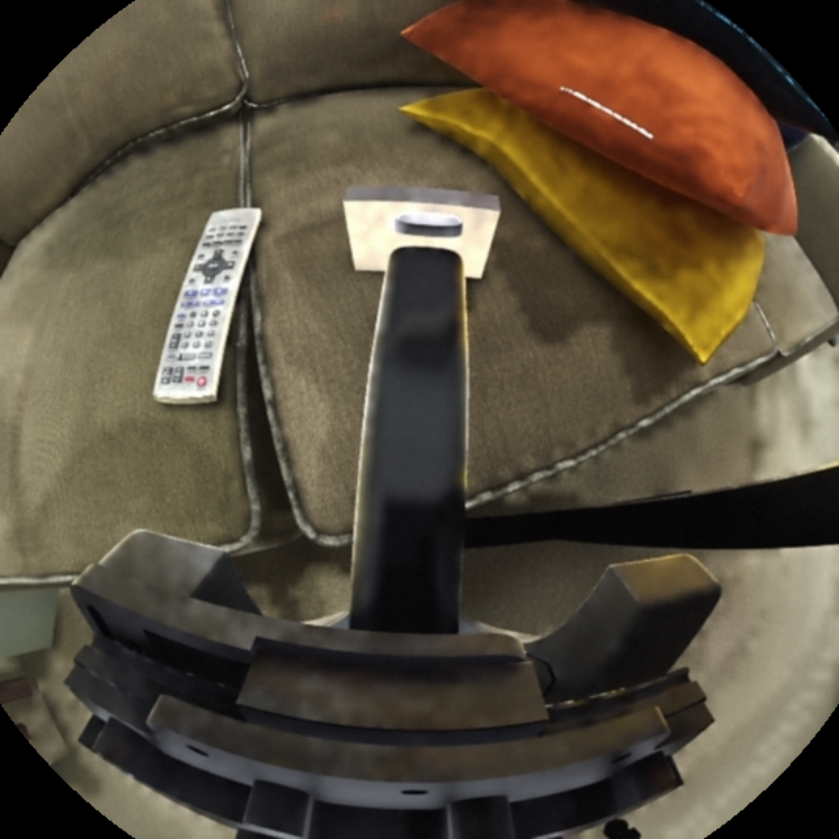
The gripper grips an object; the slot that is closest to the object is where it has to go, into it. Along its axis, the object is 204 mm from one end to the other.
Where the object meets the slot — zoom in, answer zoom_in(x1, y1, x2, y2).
zoom_in(140, 120, 640, 620)
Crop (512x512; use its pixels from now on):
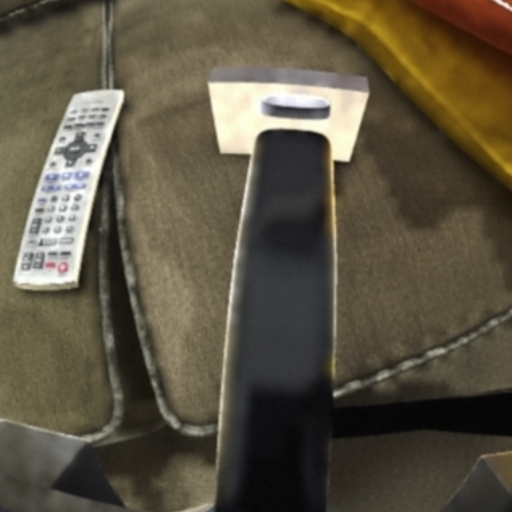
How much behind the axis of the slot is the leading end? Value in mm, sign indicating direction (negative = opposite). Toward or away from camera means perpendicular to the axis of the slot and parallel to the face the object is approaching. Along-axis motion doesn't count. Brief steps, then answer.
Leading end at x=293, y=137, slot at x=295, y=107
Gap along the axis ≈ 33.7 mm
Pushed straight in, it lands at x=296, y=98
Its miss has a component of 8.6 px toward the viewer
Scale that way ≈ 1.16 px/mm
Offset = 8.6 / 1.16 = 7.4 mm
Answer: -7.4
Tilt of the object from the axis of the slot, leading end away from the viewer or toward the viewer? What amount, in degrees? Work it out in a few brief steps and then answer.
If it were straight, the object would be seen about 47° from end-on
It's seen about 49° from end-on
Its back end leans 49 - 47 = 2° away from the viewer, so its leading end points toward the viewer
Answer: 2° toward
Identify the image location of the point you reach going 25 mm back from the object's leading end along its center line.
x=291, y=172
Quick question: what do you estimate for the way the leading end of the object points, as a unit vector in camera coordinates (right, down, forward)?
[0.06, -0.97, 0.25]
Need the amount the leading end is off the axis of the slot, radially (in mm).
7.4
